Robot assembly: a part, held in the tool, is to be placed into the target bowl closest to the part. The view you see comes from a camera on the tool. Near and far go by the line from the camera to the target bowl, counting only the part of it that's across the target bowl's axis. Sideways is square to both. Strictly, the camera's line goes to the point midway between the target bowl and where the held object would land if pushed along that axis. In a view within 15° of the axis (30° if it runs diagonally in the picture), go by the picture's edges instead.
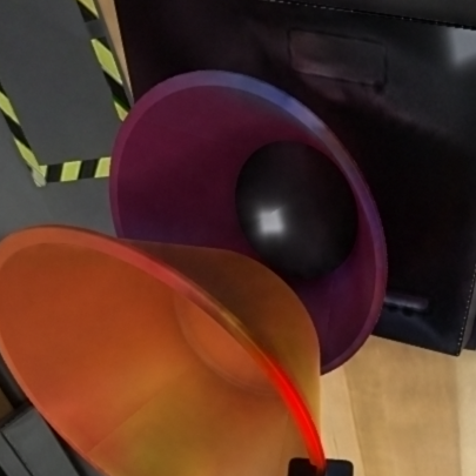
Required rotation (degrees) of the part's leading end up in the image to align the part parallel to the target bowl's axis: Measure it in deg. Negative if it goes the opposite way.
0
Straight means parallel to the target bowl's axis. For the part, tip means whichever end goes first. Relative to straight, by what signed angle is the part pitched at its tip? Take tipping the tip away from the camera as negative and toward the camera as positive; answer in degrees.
+5°
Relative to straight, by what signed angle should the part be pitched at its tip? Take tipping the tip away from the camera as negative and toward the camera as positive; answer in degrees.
-5°
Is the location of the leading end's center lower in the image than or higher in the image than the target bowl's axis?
Lower
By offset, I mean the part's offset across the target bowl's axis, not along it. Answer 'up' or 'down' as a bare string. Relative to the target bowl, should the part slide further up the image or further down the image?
up
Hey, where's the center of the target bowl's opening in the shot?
[240, 254]
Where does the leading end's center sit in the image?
[246, 327]
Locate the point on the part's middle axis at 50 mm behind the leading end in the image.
[164, 409]
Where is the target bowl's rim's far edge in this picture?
[172, 320]
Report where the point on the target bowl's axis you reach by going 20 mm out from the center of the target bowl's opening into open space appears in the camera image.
[213, 275]
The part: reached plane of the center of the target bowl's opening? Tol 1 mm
No
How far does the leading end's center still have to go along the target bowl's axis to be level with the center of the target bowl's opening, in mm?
22.7 mm
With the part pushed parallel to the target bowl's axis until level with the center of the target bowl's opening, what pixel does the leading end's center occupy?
[273, 301]
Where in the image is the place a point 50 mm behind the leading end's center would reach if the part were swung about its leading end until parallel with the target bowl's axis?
[170, 404]
